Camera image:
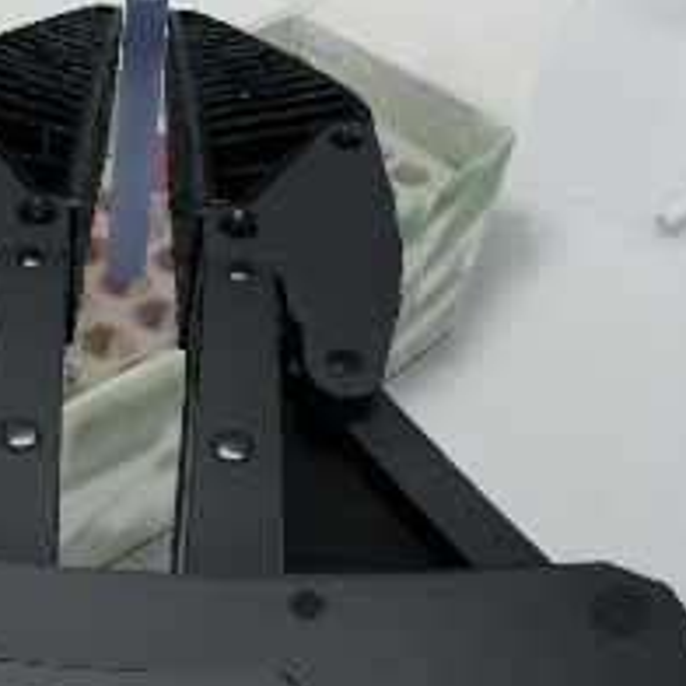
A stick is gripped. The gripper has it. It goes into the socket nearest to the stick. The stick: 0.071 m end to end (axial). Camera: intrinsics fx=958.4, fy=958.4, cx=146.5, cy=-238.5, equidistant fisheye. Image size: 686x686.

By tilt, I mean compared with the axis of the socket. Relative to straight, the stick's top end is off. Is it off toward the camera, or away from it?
away
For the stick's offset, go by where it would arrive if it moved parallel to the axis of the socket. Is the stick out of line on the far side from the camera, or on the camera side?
On the far side from the camera, 2.7 mm.
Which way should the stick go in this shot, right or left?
It should go right.
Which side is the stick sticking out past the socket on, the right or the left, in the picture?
left
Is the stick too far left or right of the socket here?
left
